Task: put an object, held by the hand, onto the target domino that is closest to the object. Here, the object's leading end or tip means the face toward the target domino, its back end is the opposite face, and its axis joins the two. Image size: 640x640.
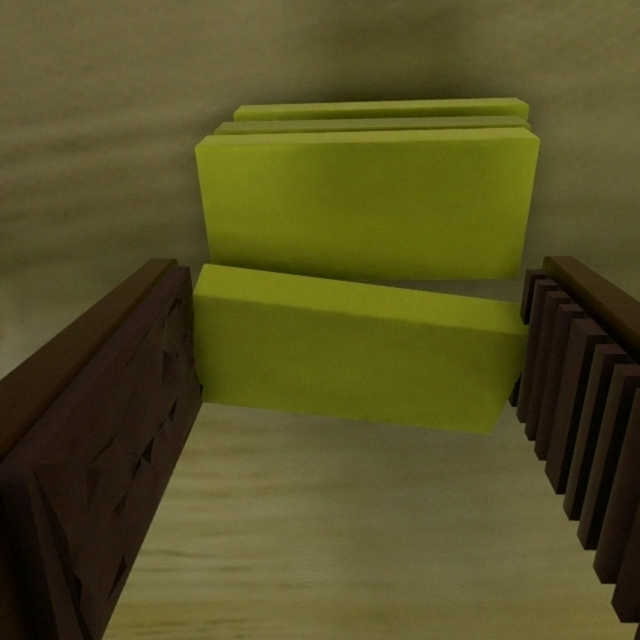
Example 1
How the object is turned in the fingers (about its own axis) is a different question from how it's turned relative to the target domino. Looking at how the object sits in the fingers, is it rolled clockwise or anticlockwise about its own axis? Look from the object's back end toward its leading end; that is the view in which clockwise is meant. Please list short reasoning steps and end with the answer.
Across its leading end, its midline runs from [203, 319] to [502, 355]
Square in the fingers, that would run from [205, 337] to [508, 337]
So it's rolled about 9° clockwise
Final answer: clockwise

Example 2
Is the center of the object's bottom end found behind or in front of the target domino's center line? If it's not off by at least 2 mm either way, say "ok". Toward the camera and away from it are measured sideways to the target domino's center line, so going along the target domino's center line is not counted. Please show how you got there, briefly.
Leading end at [355, 337], target domino at [364, 216]
Gap along the axis ≈ 3.6 mm
Pushed straight on, it lands at [354, 325]
Its miss has a component of 108.0 px away from the viewer
Scale that way ≈ 6.16 px/mm
Offset = 108.0 / 6.16 = 17.5 mm
Final answer: behind

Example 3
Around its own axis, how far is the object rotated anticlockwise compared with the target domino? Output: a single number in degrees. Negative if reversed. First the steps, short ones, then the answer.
Across its leading end, its midline runs from [203, 319] to [502, 355]
Matched to the target domino, that would run from [206, 338] to [508, 336]
So it's rolled about 10° clockwise
Final answer: -10

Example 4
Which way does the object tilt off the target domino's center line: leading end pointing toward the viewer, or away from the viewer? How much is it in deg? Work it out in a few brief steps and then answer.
Leading end at [355, 337]
10 mm back along its center line: [356, 385]
If it were straight, that would be at [356, 376]
The difference has a component of 9.2 px away from the viewer
At about 6.03 px/mm, that's 9.2 / 6.03 = 1.5 mm
Its back end leans asin(1.5 / 10) = 9° that way, so its leading end points toward the viewer
Final answer: toward, 9°

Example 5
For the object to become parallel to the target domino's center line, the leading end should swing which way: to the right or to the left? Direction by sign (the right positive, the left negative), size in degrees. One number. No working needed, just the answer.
0

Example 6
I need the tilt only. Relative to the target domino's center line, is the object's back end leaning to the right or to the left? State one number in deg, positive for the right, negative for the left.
0
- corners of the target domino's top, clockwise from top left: [192, 144], [543, 136], [519, 281], [212, 284]
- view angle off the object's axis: 40°
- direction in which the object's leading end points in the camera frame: [0.03, -0.62, 0.78]
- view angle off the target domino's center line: 19°
